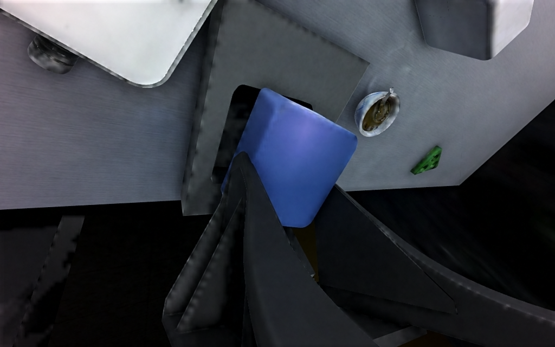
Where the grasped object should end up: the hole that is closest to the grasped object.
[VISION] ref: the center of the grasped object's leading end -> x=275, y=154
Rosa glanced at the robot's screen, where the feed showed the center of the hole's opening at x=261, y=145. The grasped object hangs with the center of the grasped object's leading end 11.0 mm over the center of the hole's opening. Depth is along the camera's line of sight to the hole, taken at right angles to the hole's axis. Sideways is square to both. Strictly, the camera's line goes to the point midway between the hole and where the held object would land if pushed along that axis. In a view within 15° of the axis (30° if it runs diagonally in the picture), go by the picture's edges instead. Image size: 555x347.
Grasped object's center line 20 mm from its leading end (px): x=287, y=166
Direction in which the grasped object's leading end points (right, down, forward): [-0.39, -0.47, 0.79]
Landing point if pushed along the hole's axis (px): x=269, y=145
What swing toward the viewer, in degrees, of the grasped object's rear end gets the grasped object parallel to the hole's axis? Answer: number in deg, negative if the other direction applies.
-11.0
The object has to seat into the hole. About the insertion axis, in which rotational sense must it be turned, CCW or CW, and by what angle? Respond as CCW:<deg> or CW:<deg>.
CCW:8.7
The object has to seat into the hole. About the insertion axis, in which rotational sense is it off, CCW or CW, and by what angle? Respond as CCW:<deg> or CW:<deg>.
CW:8.7
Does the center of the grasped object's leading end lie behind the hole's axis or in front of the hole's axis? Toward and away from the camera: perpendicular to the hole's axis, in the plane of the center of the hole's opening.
Behind
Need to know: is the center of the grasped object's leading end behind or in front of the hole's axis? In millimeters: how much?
Behind, 4.3 mm
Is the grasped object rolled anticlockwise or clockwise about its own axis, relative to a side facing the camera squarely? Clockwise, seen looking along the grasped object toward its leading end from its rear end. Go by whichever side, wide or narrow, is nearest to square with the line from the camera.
Anticlockwise
